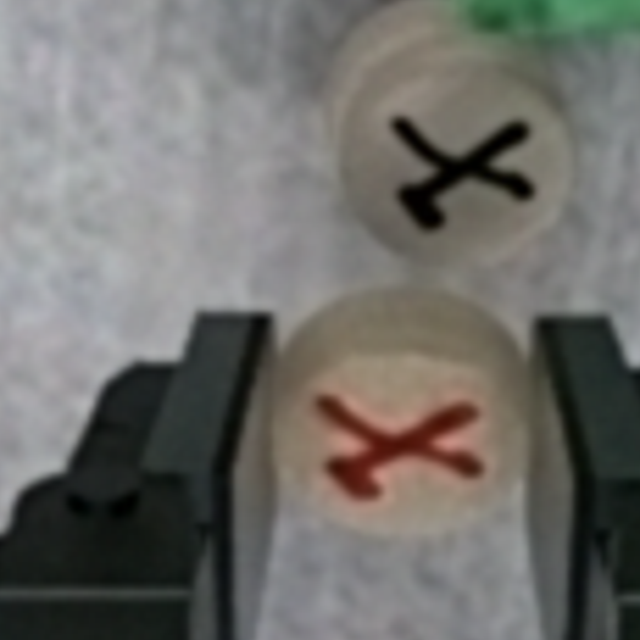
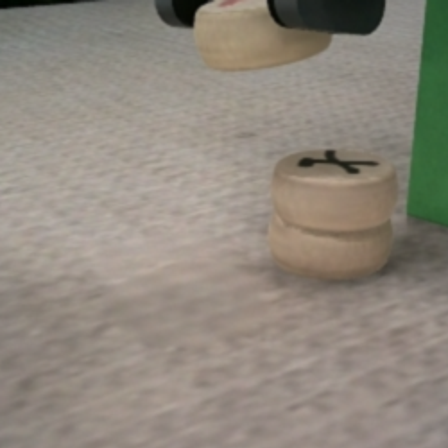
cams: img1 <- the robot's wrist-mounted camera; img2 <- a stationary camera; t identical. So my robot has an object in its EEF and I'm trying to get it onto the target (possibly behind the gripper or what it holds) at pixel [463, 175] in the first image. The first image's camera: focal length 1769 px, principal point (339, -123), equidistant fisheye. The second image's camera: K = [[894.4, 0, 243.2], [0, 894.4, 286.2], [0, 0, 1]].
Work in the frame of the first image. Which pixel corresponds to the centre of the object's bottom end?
(402, 377)
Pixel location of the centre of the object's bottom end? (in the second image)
(268, 55)
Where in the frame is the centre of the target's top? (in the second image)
(335, 163)
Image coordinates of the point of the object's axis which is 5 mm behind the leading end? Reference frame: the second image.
(263, 27)
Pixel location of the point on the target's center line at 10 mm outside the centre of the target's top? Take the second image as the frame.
(336, 111)
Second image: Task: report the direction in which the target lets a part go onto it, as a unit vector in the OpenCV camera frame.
[0.01, 0.91, 0.41]
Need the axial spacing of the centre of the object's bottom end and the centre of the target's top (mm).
21 mm
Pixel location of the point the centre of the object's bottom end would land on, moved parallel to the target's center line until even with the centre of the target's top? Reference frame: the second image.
(268, 166)
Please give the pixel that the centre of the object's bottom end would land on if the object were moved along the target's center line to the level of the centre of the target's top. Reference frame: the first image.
(387, 268)
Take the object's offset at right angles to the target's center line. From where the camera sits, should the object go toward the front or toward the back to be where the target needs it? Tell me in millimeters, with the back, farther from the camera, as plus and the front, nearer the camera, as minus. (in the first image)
-9 mm
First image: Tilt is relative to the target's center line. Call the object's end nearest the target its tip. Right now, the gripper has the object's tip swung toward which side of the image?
Right
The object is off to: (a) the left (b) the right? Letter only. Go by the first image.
a
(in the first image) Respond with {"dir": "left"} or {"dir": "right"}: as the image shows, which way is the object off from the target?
{"dir": "left"}
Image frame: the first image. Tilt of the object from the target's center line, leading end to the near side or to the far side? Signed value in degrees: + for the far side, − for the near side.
-6.8
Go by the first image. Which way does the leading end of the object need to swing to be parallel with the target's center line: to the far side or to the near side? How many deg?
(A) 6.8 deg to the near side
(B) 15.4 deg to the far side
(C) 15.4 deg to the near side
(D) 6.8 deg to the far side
D
